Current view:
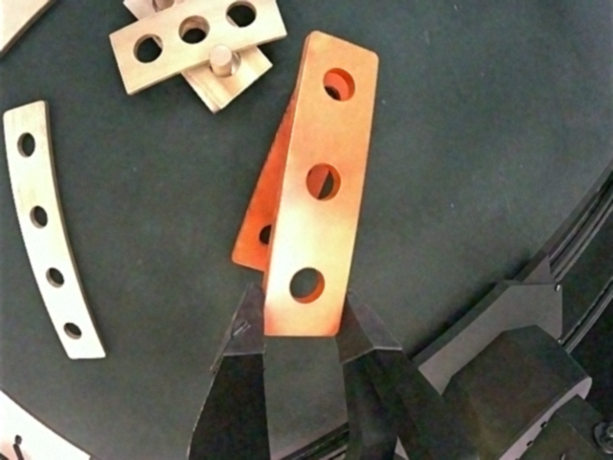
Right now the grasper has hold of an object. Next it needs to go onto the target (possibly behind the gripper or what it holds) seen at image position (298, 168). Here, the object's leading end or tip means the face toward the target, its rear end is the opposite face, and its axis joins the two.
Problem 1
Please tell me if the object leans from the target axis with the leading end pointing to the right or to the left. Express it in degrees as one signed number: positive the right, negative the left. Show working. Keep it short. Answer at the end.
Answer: Leading end at (320, 183)
10 mm back along its center line: (332, 183)
If it were straight, that would be at (328, 189)
The difference has a component of 3.7 px to the right
At about 2.93 px/mm, that's 3.7 / 2.93 = 1.3 mm
Its rear end leans asin(1.3 / 10) = 7° that way, so its leading end points to the left
Answer: -7

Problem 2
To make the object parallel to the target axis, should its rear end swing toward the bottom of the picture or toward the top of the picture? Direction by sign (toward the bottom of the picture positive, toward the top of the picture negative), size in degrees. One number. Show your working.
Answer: Leading end at (320, 183)
10 mm back along its center line: (332, 183)
If it were straight, that would be at (328, 189)
The difference has a component of 5.8 px toward the top of the picture
At about 3.01 px/mm, that's 5.8 / 3.01 = 1.9 mm
Its rear end leans asin(1.9 / 10) = 11° that way, so its leading end points toward the bottom of the picture
Answer: 11

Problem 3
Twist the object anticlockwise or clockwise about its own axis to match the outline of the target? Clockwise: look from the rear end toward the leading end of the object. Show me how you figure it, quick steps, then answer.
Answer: Across its leading end, its midline runs from (295, 330) to (342, 47)
Matched to the target, that would run from (273, 328) to (361, 56)
So it's rolled about 9° anticlockwise
Answer: clockwise
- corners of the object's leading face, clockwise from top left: (305, 34), (375, 60), (331, 330), (255, 329)
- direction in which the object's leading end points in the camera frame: [-0.35, -0.12, 0.93]
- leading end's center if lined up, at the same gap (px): (321, 183)
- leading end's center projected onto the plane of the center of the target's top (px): (297, 168)
